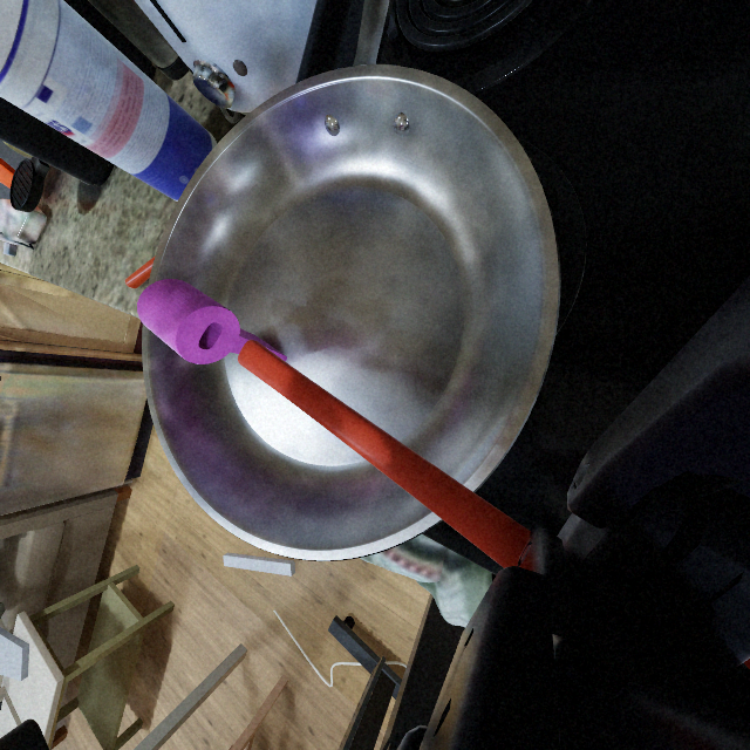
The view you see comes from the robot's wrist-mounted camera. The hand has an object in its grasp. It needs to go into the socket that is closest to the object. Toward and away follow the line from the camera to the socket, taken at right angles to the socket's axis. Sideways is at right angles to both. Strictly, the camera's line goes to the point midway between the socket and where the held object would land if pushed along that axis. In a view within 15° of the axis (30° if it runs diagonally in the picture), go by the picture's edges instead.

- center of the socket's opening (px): (210, 336)
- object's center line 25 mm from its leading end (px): (267, 366)
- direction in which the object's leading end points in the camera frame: [-0.75, -0.41, 0.52]
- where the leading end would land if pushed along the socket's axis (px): (223, 334)
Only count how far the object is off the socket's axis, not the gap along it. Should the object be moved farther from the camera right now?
No
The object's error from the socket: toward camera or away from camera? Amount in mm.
Away from camera, 6.2 mm.
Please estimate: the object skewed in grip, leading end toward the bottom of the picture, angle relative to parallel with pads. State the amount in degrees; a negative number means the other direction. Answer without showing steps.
0.6
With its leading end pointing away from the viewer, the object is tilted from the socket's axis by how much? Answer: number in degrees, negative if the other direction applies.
9.8
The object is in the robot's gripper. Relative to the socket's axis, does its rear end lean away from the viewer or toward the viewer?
toward
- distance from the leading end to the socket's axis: 8.2 mm
